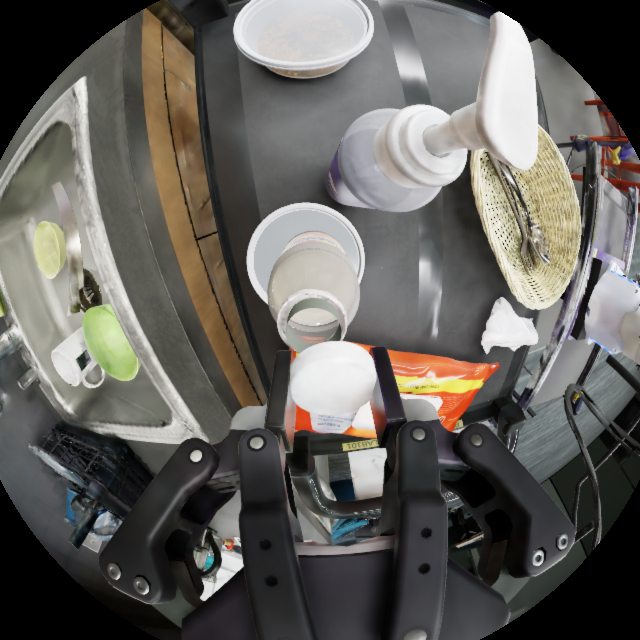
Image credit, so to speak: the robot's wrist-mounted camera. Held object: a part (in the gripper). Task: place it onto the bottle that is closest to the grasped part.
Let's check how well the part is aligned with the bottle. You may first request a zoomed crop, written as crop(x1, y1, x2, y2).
crop(210, 220, 410, 420)
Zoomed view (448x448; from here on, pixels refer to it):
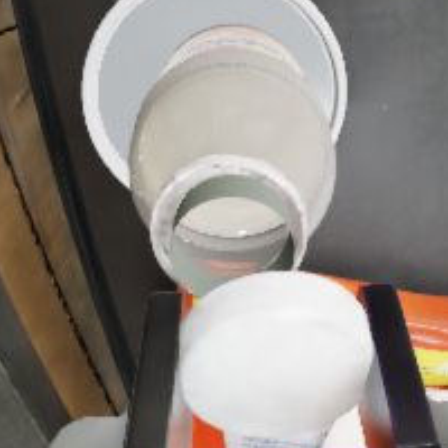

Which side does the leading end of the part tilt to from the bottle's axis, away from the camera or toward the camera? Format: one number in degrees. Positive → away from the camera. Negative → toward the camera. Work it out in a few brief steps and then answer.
If it were straight, the part would be seen about 40° from end-on
It's seen about 49° from end-on
Its rear end leans 49 - 40 = 9° away from the camera, so its leading end points toward the camera
Final answer: -9

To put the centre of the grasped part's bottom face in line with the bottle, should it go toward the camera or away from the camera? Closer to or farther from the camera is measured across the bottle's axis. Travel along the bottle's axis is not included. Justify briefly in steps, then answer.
Leading end at [274, 344], bottle at [228, 237]
Gap along the axis ≈ 28.8 mm
Pushed straight on, it lands at [266, 261]
Its miss has a component of 25.6 px away from the camera
Scale that way ≈ 3.92 px/mm
Offset = 25.6 / 3.92 = 6.5 mm
Final answer: toward

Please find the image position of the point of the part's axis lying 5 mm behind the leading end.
[277, 365]

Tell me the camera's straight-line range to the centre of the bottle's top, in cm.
12.0 cm

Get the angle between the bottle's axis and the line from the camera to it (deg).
29°

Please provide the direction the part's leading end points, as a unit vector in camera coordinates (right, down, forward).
[-0.06, -0.58, 0.81]

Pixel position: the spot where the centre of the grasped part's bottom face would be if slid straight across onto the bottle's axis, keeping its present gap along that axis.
[227, 318]

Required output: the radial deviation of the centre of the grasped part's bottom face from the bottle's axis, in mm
10.4 mm
